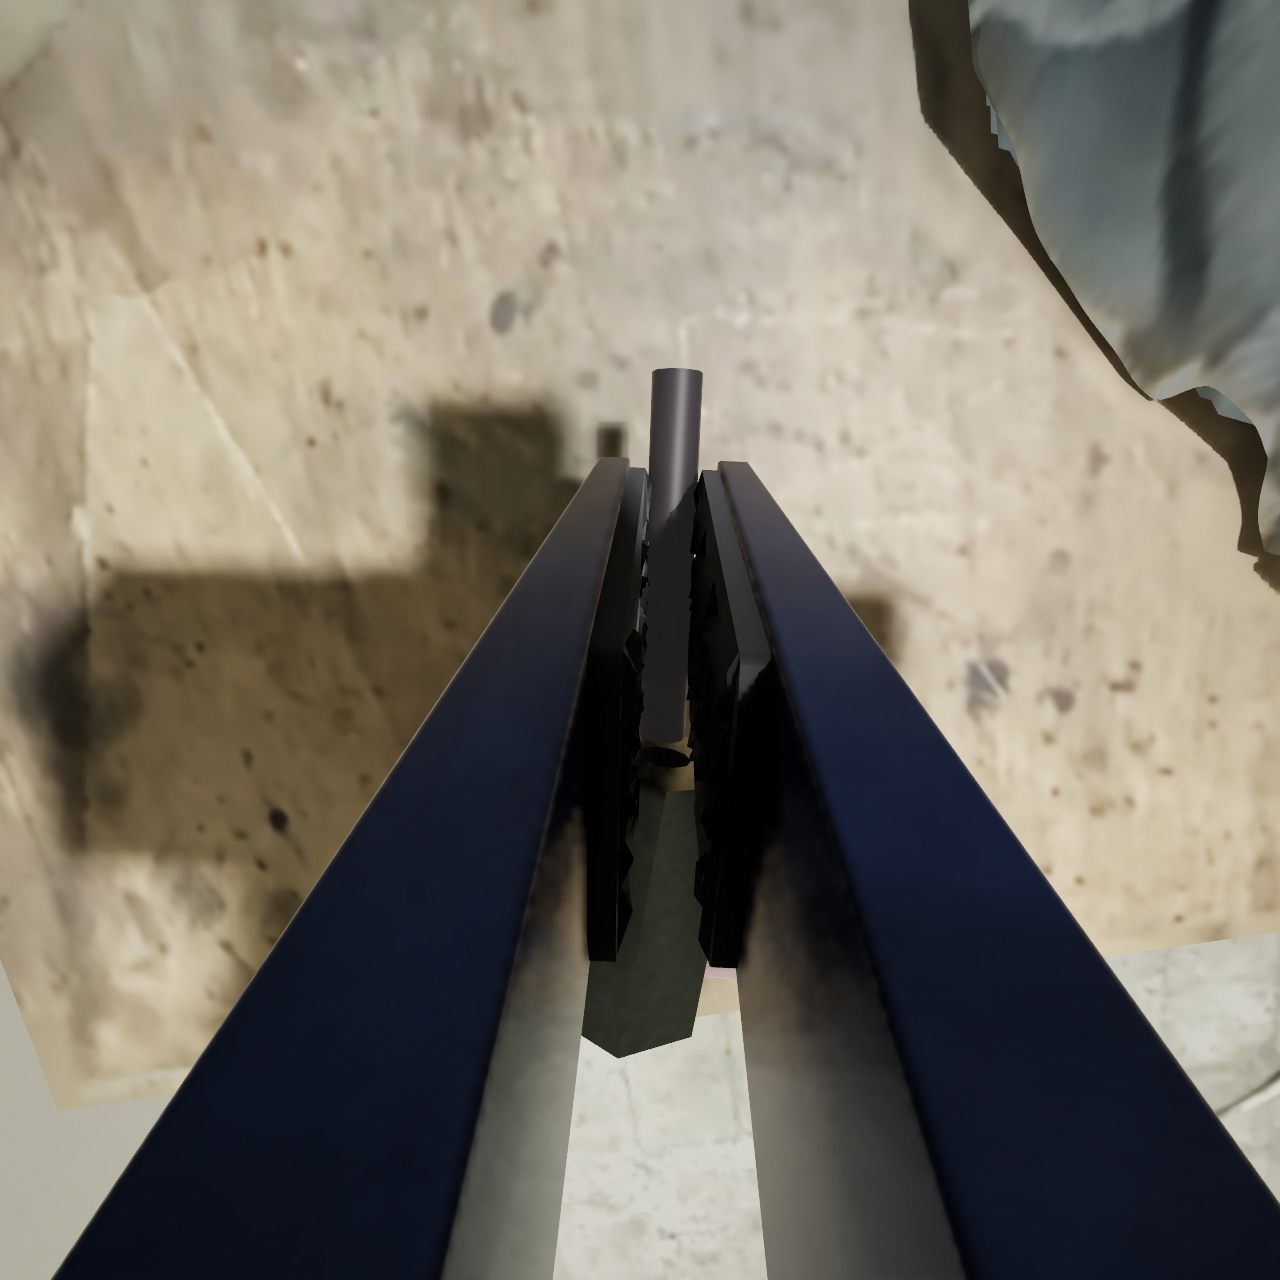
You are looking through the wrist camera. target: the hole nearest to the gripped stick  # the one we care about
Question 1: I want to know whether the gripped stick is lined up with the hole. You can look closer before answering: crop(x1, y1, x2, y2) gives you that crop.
crop(470, 510, 850, 890)
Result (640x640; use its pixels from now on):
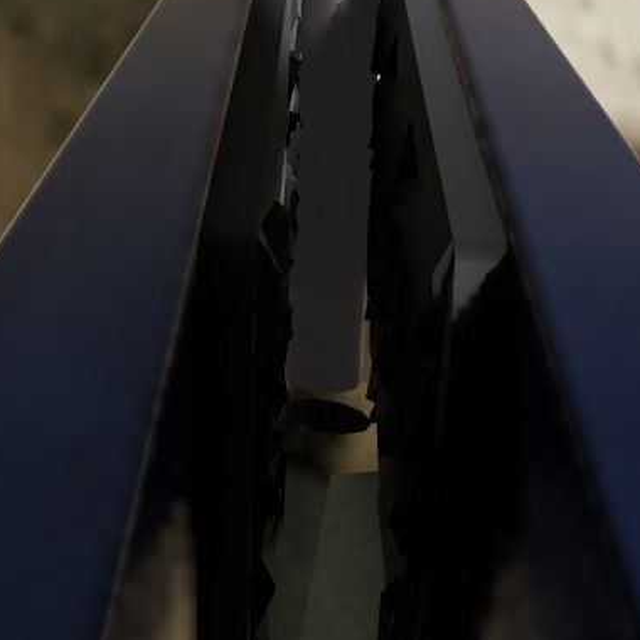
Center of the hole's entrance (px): (328, 415)
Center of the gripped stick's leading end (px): (323, 380)
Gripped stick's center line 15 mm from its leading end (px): (331, 190)
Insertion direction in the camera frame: [-0.16, 0.96, 0.21]
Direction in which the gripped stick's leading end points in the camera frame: [-0.03, 0.98, 0.21]
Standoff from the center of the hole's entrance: 1 mm
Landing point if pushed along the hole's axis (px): (321, 393)
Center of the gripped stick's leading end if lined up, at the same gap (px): (330, 402)
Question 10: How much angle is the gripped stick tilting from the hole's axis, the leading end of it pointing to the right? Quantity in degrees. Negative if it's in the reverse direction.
7
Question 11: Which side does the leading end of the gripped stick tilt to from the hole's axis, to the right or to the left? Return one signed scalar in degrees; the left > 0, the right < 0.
-7
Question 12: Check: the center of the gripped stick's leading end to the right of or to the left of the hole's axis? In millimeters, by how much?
1 mm left
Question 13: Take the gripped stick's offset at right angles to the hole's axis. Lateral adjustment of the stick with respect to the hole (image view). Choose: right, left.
Right
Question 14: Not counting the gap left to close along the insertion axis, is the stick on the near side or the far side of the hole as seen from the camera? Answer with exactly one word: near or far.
far
